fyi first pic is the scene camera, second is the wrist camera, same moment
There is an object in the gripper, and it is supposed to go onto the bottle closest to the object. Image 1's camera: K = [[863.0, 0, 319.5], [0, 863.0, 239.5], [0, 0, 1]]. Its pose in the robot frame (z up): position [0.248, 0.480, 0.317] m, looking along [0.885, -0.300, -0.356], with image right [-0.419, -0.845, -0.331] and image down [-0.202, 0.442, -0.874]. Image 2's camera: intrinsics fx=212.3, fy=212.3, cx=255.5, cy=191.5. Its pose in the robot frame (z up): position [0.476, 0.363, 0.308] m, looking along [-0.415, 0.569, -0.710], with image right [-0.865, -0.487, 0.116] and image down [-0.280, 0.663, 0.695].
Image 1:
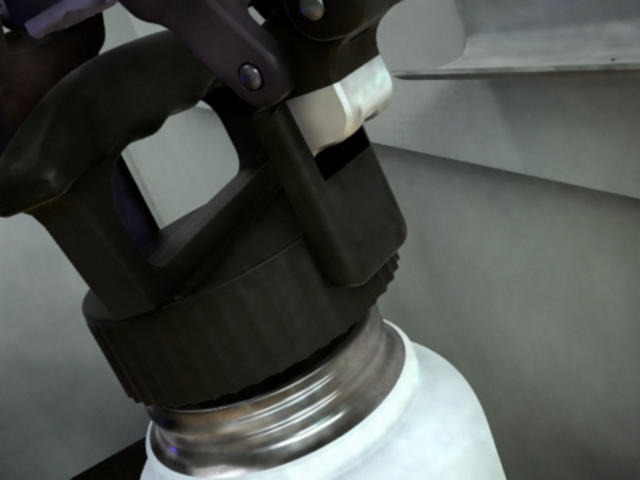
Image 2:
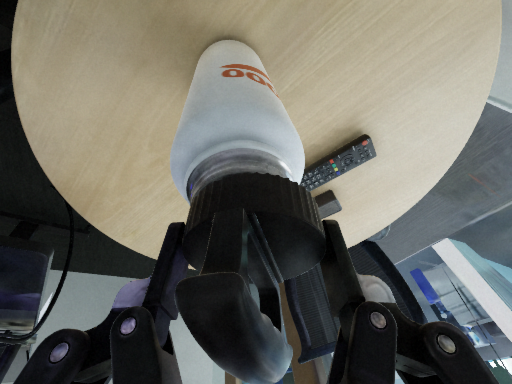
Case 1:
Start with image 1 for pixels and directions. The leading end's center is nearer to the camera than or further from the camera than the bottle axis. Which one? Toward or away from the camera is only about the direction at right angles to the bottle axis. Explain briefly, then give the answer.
Image 1: leading end at x=261, y=313, bottle at x=254, y=334
Image 2: leading end at x=254, y=220, bottle at x=243, y=212
Let g be the gap along the axis, d the offset away from image 1's camera, and s the offset to the right in image 1
s ≈ 3.4 mm
In image 1 it looks 3.7 mm out along the axis: 0.91 g + 0.42 d = 3.7
In image 2 it looks 4.8 mm out along the axis: 0.76 g - 0.44 d - 0.47 s = 4.8
Solving: g = 6.0 mm, d = -4.2 mm
Answer: nearer
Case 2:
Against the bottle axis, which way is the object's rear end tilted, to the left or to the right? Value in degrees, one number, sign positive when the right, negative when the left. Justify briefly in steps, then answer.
Leading end at x=261, y=313
50 mm back along its center line: x=157, y=117
If it were straight, that would be at x=175, y=110
The difference has a component of 19.6 px to the left
At about 4.81 px/mm, that's 19.6 / 4.81 = 4.1 mm
Its rear end leans asin(4.1 / 50) = 5° that way, so its leading end points to the right
Answer: -5
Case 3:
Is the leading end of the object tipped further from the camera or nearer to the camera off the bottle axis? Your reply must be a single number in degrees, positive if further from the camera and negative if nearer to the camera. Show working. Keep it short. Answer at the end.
If it were straight, the object would be seen about 66° from end-on
It's seen about 70° from end-on
Its rear end leans 70 - 66 = 4° further from the camera, so its leading end points nearer to the camera
Answer: -4
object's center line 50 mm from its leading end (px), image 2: x=255, y=326
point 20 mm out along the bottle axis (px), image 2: x=246, y=243
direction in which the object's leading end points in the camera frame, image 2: [-0.02, -0.71, 0.70]
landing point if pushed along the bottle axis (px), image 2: x=253, y=211
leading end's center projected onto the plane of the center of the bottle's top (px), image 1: x=270, y=335
